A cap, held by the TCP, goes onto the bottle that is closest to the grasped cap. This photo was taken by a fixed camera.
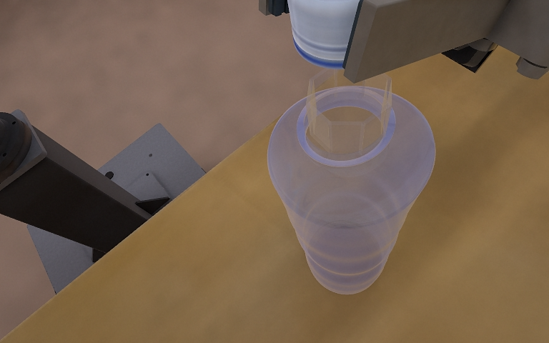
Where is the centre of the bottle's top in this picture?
(348, 91)
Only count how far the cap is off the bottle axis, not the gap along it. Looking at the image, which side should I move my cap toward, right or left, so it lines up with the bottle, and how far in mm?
Right, 1.8 mm
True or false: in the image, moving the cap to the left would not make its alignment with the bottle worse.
False
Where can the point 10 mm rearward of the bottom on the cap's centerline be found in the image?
(344, 4)
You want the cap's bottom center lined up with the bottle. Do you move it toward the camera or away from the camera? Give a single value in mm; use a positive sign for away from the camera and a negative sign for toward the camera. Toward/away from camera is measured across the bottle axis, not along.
-19.7
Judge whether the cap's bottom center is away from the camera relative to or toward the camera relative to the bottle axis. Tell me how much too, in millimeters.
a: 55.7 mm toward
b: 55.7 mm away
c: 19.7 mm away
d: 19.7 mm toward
c
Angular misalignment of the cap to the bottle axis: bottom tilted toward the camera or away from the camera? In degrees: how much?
Away, 1 degree
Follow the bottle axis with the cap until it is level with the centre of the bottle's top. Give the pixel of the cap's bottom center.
(344, 48)
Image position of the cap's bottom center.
(344, 31)
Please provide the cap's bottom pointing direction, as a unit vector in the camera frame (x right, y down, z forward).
[0.19, 0.45, 0.87]
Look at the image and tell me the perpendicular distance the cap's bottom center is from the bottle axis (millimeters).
19.7 mm
